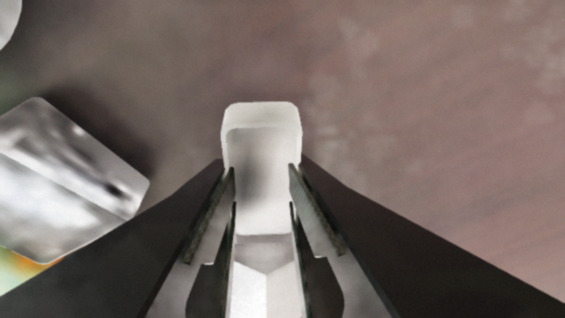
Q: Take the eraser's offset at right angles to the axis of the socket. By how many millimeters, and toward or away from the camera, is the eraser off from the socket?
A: 3.6 mm toward the camera.
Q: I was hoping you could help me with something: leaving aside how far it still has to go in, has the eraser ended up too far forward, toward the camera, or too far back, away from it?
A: forward
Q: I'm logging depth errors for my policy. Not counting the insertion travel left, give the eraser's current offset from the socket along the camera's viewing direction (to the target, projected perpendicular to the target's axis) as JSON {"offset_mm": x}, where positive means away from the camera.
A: {"offset_mm": -3.6}
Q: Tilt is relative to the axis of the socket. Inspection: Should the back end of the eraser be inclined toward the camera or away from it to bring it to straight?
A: The back end should be inclined 4° away from the camera.
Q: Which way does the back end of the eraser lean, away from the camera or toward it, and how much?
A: Toward the camera, 4 degrees.
